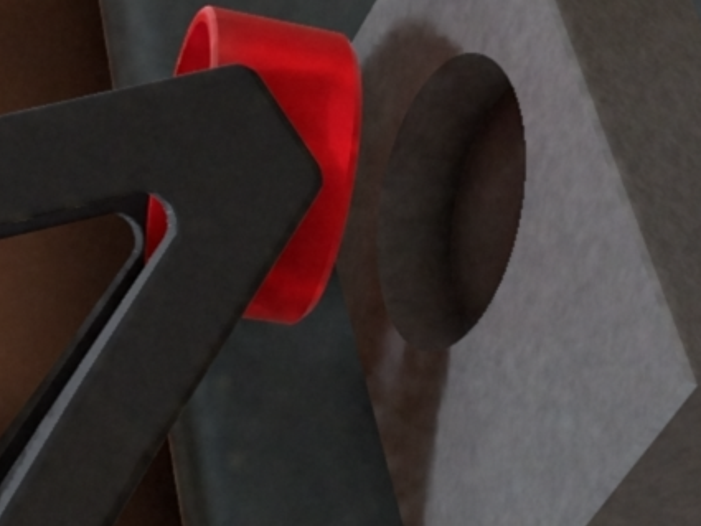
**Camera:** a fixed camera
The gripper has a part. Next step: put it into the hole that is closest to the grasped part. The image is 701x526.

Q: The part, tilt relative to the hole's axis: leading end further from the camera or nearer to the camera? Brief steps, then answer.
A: If it were straight, the part would be seen about 65° from end-on
It's seen about 78° from end-on
Its rear end leans 78 - 65 = 13° further from the camera, so its leading end points nearer to the camera
Answer: nearer

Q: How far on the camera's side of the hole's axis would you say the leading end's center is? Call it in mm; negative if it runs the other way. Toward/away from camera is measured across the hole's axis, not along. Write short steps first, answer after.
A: Leading end at [323, 180], hole at [447, 201]
Gap along the axis ≈ 12.4 mm
Pushed straight in, it lands at [427, 198]
Its miss has a component of 20.3 px further from the camera
Scale that way ≈ 4.41 px/mm
Offset = 20.3 / 4.41 = 4.6 mm
Answer: -4.6
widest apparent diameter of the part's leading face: 295 px
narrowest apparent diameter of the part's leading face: 61 px
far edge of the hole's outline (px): [381, 190]
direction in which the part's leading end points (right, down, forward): [0.97, 0.16, 0.20]
